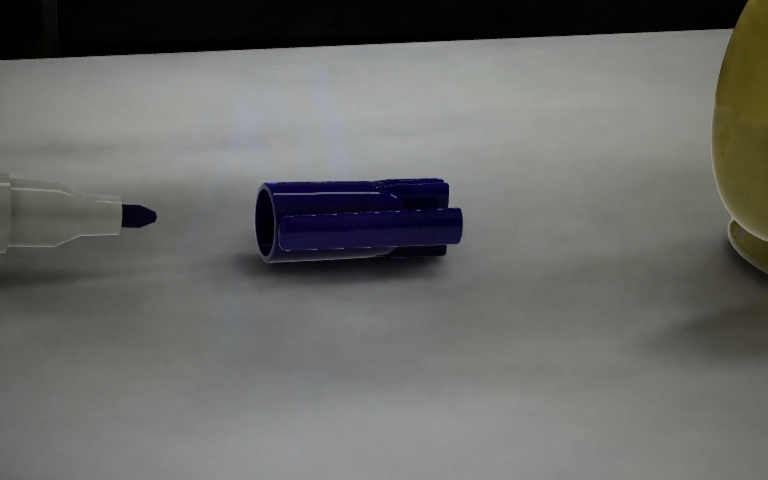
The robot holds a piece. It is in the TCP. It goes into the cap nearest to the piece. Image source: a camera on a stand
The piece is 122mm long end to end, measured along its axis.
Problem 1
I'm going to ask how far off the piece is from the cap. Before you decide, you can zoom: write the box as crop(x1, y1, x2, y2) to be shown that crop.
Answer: crop(40, 0, 420, 380)
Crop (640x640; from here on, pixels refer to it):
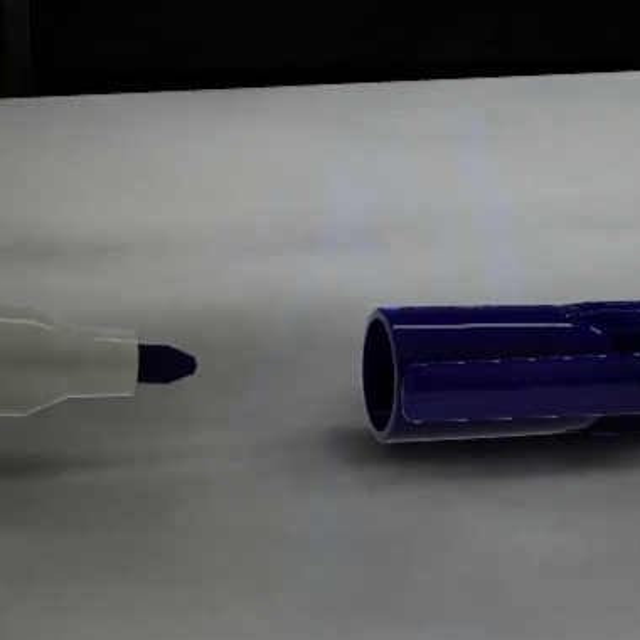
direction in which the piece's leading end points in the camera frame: [0.93, 0.03, 0.35]
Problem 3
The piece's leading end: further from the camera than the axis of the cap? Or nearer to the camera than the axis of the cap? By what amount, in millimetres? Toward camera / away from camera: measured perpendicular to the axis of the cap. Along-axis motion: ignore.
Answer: 1.0 mm nearer
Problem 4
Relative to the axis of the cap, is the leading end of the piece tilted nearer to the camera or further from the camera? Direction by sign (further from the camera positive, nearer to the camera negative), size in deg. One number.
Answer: 0
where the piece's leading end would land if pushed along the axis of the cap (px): (380, 359)
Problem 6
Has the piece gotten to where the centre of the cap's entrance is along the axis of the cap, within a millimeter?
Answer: no
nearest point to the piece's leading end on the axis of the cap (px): (196, 381)
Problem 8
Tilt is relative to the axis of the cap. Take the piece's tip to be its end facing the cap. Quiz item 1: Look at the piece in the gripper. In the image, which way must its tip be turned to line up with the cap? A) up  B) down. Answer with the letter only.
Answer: A
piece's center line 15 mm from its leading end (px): (65, 361)
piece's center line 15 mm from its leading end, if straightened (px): (64, 369)
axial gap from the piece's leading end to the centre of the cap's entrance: 21.5 mm
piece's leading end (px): (197, 365)
